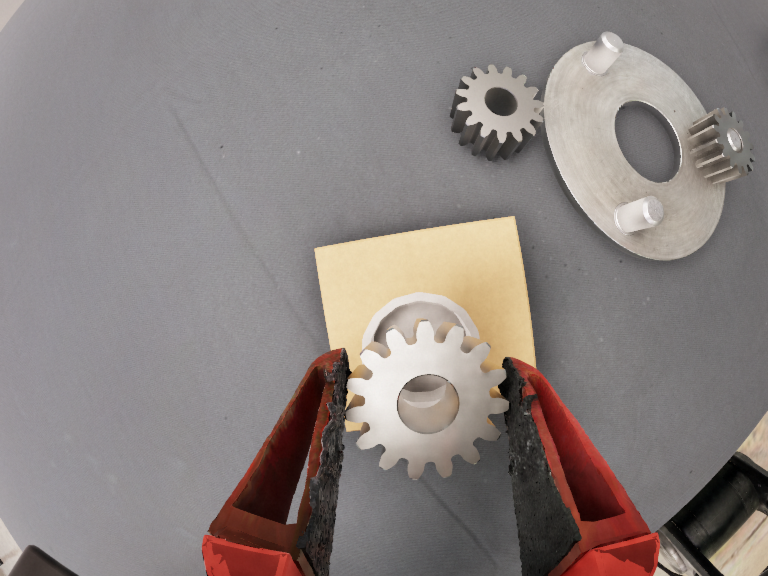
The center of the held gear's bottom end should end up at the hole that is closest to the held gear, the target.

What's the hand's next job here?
Tilt the held gear's back end 4.6° down in the image, pivoting on its leading end. Shift the held gear 1.1 mm right and 2.7 mm up in the image. Then guide it straight in.
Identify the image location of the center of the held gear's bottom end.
x=422, y=385
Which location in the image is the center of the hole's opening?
x=421, y=353
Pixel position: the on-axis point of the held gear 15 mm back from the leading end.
x=425, y=395
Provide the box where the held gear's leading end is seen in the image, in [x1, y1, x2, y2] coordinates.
[356, 318, 488, 446]
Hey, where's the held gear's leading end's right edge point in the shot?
x=488, y=383
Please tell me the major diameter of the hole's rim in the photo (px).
103
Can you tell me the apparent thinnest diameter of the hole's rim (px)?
100
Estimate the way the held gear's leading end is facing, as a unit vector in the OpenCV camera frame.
[0.05, 0.07, 1.00]
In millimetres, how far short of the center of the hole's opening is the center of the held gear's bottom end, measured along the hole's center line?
Unclear from nearly end-on: about 34 to 50 mm. A look from the side would settle it.
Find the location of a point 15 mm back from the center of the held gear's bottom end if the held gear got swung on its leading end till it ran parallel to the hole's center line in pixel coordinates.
x=424, y=399
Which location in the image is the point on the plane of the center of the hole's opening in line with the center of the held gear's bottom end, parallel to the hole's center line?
x=418, y=359
